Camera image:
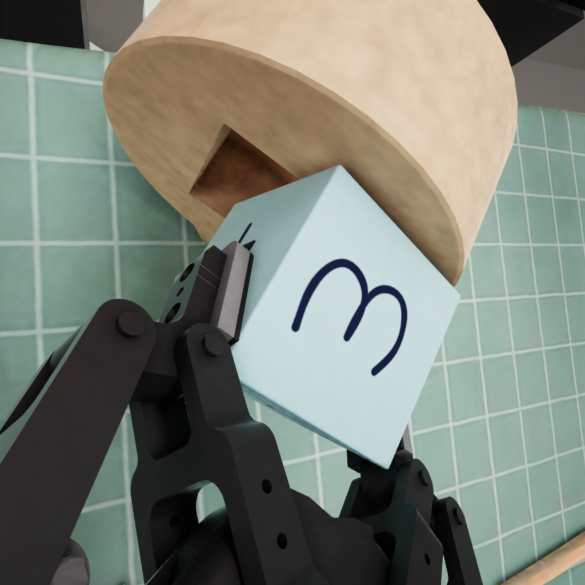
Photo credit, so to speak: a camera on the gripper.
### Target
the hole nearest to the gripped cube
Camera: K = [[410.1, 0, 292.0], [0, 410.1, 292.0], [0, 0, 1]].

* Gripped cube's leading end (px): (339, 245)
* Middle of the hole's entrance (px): (274, 215)
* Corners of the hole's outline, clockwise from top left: (223, 122), (384, 243), (304, 271), (188, 193)
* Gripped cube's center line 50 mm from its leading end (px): (278, 357)
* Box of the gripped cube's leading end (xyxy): [234, 162, 462, 295]
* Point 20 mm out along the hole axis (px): (251, 254)
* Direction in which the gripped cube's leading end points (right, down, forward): [0.47, -0.83, 0.29]
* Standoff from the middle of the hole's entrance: 3.4 mm
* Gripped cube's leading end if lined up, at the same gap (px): (270, 221)
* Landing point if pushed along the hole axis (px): (342, 238)

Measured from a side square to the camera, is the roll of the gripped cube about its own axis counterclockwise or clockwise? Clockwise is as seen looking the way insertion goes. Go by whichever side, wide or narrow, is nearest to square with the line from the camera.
Clockwise

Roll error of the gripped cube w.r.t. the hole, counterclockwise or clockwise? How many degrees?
Clockwise, 12°

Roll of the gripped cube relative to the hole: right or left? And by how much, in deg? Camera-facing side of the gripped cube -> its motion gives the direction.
Right, 12°

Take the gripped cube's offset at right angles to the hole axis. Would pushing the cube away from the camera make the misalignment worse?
No

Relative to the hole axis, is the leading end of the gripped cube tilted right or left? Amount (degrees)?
Right, 1°
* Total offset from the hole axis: 31.7 mm
